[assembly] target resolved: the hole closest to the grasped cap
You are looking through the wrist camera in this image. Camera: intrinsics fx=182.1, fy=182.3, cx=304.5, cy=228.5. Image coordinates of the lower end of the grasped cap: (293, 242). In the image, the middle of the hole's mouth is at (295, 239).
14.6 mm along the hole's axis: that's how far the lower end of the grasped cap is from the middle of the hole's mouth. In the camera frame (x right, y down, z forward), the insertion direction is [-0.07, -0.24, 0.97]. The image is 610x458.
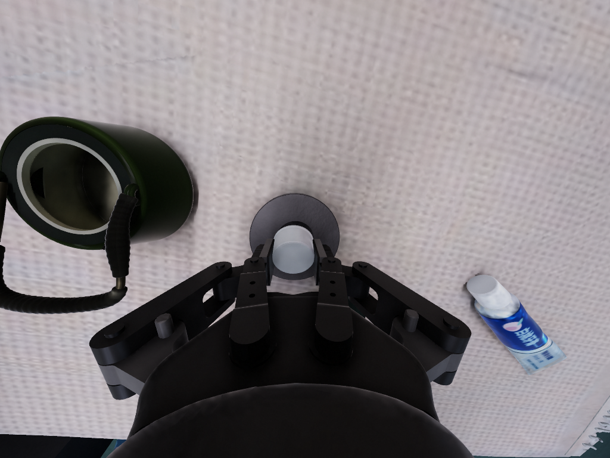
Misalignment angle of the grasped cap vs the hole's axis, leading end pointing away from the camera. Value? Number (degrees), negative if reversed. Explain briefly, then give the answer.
If it were straight, the grasped cap would be seen about 18° from end-on
It's seen about 36° from end-on
Its rear end leans 36 - 18 = 18° farther from the camera, so its leading end points closer to the camera
Final answer: -18
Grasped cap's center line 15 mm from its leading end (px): (293, 253)
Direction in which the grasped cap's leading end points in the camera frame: [-0.05, -0.53, 0.85]
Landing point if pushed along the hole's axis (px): (293, 237)
